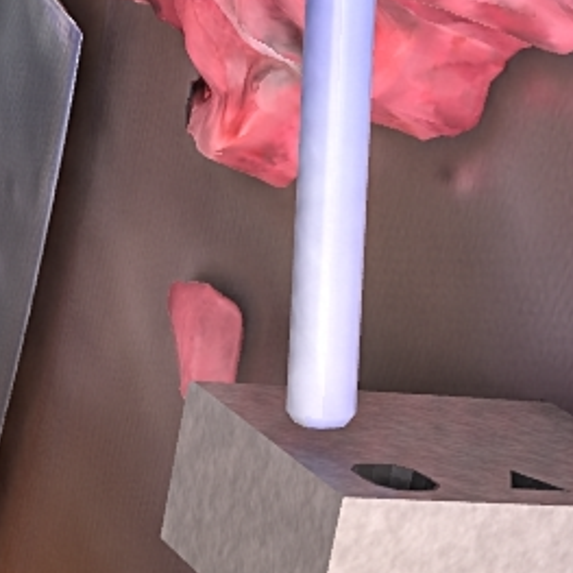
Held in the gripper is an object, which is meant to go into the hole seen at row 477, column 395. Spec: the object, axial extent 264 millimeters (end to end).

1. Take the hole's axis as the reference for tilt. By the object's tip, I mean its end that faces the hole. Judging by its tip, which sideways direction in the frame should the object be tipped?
Left
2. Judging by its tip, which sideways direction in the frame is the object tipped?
Right
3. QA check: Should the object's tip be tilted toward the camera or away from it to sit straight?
The tip should be tilted 4° away from the camera.
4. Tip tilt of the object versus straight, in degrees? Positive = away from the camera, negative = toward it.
-4°
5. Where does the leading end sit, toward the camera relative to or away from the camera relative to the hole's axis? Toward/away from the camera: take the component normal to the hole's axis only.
Away
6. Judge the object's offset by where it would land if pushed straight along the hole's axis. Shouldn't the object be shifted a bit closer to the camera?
Yes
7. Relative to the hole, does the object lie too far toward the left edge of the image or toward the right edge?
It lies too far toward the left edge.
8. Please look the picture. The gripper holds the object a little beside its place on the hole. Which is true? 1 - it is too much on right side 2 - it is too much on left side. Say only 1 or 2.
2
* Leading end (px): (320, 423)
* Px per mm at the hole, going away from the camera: 2.5
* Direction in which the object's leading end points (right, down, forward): [-0.03, 0.97, 0.26]
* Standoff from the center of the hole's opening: 3.0 mm
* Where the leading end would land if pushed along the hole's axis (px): (315, 449)
